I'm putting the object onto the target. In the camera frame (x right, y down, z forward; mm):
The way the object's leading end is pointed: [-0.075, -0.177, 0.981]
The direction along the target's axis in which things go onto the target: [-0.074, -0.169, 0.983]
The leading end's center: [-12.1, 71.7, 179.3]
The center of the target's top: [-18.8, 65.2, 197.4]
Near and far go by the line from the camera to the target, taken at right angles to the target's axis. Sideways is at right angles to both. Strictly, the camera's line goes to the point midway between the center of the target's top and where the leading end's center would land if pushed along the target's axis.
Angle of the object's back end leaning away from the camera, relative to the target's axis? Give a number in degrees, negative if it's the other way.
1
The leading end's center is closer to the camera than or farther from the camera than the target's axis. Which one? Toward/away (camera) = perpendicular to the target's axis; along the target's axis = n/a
Farther
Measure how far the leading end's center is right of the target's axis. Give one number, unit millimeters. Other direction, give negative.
5.4
